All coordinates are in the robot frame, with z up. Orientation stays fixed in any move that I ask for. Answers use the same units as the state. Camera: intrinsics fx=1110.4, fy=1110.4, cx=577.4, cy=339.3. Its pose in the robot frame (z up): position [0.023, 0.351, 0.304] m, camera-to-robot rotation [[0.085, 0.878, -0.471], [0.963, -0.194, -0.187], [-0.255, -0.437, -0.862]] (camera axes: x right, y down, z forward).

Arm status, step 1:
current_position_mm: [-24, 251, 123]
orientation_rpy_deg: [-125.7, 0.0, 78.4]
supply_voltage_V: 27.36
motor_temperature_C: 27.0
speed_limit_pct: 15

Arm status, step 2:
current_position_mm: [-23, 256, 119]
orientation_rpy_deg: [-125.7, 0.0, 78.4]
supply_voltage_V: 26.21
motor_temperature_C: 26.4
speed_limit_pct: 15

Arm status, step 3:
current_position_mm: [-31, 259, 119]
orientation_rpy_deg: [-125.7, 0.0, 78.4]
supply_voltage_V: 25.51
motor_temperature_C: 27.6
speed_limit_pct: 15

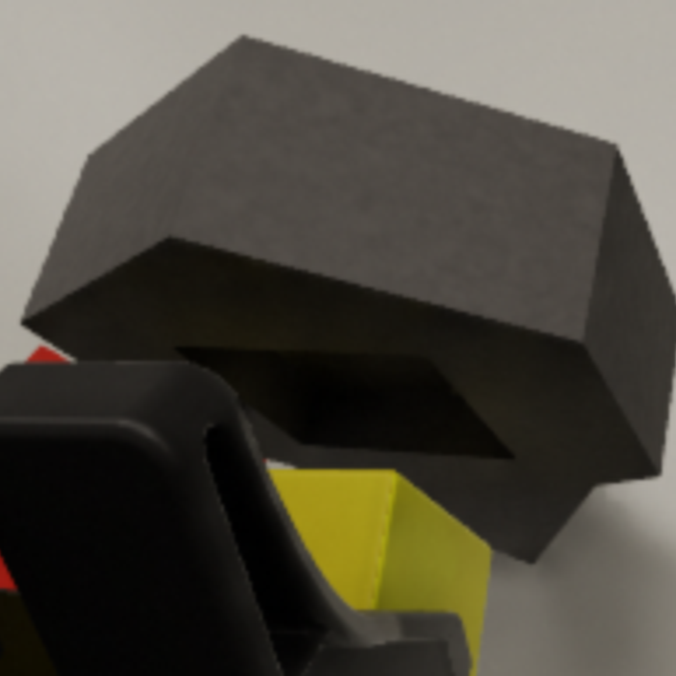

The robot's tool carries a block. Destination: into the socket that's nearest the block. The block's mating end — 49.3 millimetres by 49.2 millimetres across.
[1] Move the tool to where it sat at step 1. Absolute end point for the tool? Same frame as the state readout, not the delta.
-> [-24, 251, 123]
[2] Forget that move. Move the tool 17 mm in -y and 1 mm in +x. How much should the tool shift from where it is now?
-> [1, -17, 0]
